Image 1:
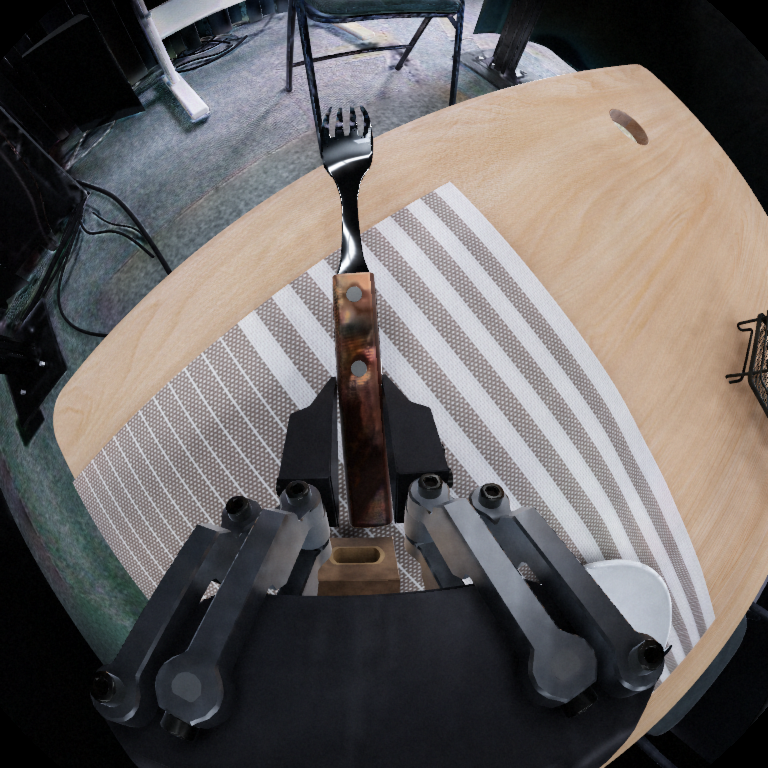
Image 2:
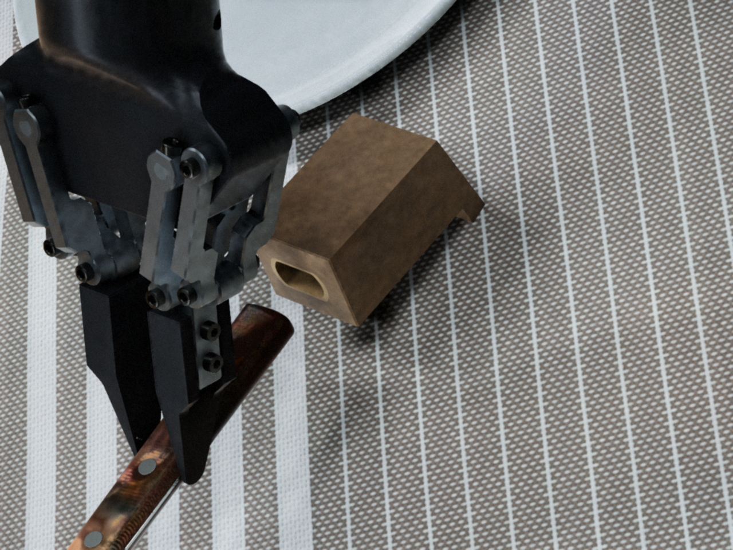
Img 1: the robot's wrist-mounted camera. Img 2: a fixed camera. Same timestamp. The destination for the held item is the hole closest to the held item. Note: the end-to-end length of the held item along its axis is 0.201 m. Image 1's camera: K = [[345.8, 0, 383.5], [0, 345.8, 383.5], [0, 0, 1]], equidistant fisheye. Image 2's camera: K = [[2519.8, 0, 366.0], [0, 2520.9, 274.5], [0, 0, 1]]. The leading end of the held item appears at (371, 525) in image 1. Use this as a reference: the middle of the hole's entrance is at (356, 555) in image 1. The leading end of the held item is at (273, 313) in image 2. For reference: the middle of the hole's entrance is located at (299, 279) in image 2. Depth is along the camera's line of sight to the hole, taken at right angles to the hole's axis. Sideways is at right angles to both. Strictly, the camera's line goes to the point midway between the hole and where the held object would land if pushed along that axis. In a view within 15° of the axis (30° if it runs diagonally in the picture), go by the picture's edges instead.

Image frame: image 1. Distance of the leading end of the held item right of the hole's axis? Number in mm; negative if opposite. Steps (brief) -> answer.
Leading end at (371, 525), hole at (356, 555)
Gap along the axis ≈ 9.3 mm
Pushed straight in, it lands at (371, 543)
Its miss has a component of 15.6 px right
Scale that way ≈ 2.45 px/mm
Offset = 15.6 / 2.45 = 6.4 mm
Answer: 6.4
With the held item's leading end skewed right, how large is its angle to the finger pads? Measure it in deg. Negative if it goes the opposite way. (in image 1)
1
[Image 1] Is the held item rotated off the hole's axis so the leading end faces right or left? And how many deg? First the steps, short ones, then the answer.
Leading end at (371, 525)
50 mm back along its center line: (361, 404)
If it were straight, that would be at (369, 405)
The difference has a component of 7.6 px left
At about 2.7 px/mm, that's 7.6 / 2.7 = 2.8 mm
Its back end leans asin(2.8 / 50) = 3° that way, so its leading end points right
Answer: 3° right
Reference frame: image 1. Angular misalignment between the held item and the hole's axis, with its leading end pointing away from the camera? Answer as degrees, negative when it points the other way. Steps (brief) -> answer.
If it were straight, the held item would be seen about 59° from end-on
It's seen about 63° from end-on
Its back end leans 63 - 59 = 4° farther from the camera, so its leading end points closer to the camera
Answer: -4
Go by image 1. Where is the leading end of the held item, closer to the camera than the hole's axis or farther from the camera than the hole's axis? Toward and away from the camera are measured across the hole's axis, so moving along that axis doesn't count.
farther
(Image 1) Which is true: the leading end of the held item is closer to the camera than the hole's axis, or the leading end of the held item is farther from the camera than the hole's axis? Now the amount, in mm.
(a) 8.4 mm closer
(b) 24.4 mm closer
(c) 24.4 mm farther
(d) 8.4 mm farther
d
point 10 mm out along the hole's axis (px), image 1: (355, 534)
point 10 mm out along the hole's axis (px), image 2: (278, 302)
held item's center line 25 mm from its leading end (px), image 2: (227, 376)
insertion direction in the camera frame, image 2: [0.60, -0.68, 0.42]
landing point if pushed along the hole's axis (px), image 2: (292, 292)
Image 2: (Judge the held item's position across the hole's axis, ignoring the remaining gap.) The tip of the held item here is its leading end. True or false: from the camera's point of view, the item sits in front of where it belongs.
False
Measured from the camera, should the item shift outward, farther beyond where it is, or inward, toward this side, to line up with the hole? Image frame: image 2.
Inward
